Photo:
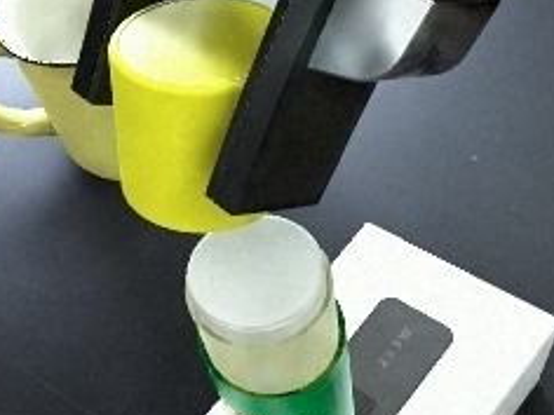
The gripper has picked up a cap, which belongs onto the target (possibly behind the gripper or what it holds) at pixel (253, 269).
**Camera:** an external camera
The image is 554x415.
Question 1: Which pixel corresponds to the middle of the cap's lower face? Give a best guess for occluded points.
[203, 176]
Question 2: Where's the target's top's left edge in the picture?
[186, 287]
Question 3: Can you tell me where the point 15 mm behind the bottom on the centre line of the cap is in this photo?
[202, 109]
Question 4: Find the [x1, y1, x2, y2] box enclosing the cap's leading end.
[121, 127, 287, 233]
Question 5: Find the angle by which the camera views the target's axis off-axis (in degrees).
32
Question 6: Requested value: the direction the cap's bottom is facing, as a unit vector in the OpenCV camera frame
[0.12, 0.71, 0.69]
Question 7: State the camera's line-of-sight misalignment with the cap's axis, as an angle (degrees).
50
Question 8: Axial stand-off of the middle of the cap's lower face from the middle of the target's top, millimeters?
9.0 mm
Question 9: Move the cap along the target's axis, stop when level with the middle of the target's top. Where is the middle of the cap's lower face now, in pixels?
[211, 204]
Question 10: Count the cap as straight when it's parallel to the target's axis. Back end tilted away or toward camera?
away
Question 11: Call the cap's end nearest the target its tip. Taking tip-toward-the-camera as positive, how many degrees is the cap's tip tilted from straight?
10 degrees
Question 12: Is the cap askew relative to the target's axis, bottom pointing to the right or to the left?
Left
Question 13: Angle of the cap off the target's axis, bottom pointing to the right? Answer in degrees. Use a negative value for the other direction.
-13
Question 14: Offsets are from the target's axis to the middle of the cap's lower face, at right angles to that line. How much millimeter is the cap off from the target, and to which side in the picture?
3.9 mm to the left
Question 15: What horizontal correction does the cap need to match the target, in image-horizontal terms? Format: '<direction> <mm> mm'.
right 3.9 mm
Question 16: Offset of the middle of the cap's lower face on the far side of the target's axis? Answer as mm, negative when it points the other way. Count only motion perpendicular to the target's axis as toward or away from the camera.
16.6
